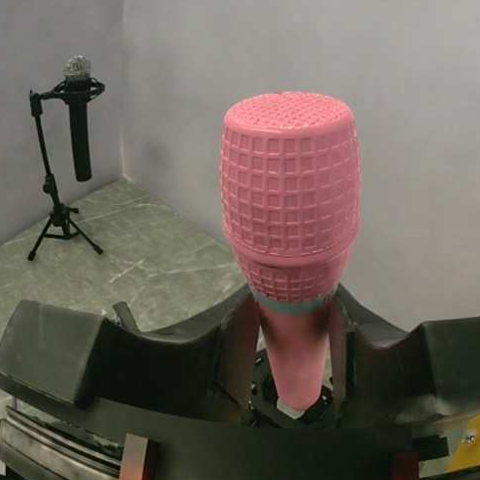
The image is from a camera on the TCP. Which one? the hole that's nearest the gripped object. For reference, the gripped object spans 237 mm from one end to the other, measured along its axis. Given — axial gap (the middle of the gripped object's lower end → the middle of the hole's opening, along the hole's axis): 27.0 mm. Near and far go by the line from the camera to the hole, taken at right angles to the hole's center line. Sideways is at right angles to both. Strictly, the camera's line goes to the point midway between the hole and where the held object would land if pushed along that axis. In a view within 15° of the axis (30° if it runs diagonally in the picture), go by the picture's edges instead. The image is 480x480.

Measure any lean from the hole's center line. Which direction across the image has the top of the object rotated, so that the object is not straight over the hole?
Left

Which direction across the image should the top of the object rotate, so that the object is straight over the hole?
Right

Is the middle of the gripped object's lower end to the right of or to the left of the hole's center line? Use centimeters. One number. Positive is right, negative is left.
0.53

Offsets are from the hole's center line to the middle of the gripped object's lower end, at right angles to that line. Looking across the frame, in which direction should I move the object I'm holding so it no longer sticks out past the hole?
To the left.

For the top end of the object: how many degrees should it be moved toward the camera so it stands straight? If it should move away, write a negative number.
-6°

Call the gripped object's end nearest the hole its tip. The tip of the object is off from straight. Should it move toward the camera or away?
toward

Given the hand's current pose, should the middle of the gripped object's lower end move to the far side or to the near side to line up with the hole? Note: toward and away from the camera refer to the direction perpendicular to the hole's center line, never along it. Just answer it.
Far side

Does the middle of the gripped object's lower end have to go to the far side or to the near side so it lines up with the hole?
Far side

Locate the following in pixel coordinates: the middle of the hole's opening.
(291, 404)

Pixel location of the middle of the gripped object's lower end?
(299, 403)

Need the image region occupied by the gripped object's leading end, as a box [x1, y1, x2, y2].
[289, 394, 309, 412]

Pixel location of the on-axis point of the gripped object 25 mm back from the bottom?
(299, 394)

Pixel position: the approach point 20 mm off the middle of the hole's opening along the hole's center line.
(295, 398)

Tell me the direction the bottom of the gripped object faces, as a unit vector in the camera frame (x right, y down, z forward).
[-0.01, 0.78, 0.63]

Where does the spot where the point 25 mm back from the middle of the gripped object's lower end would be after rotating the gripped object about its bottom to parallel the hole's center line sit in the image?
(305, 394)

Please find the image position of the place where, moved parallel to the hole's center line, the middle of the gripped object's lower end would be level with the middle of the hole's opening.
(294, 411)
